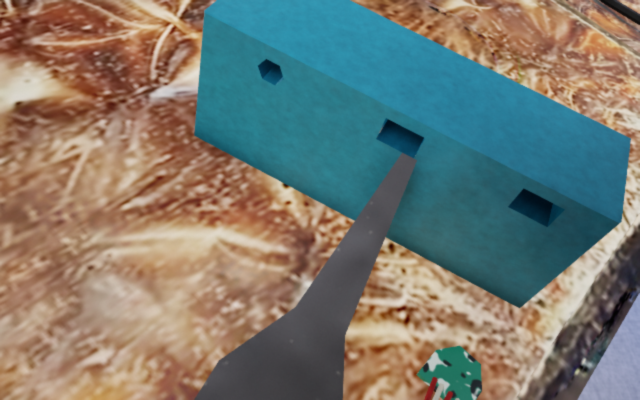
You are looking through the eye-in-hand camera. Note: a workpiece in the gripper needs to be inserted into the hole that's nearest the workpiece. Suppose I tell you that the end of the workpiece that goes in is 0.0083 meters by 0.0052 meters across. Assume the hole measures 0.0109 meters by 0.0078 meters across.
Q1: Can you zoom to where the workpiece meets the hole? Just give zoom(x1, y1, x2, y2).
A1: zoom(370, 90, 500, 220)
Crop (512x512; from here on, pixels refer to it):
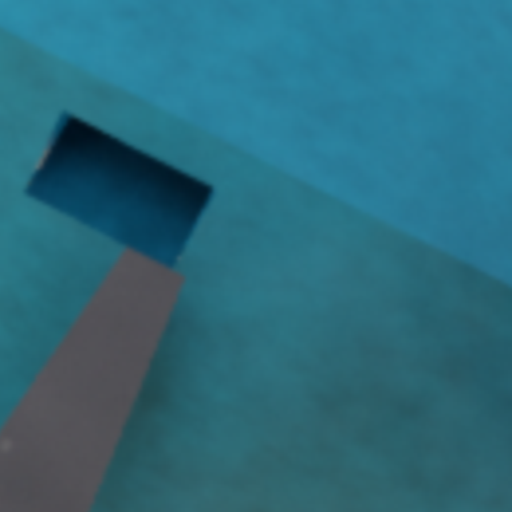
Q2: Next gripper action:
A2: Swing the workpiece's rear end 5° closer to the camera, pivoting on its leading end. Move the workpiece 0.4 cm left. Then guide it straight in.
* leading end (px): (143, 286)
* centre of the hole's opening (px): (118, 191)
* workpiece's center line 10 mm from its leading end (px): (82, 399)
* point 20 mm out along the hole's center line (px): (7, 394)
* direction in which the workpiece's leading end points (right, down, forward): [0.45, -0.71, 0.55]
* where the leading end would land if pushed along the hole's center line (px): (177, 219)
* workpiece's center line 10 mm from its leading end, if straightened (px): (89, 391)
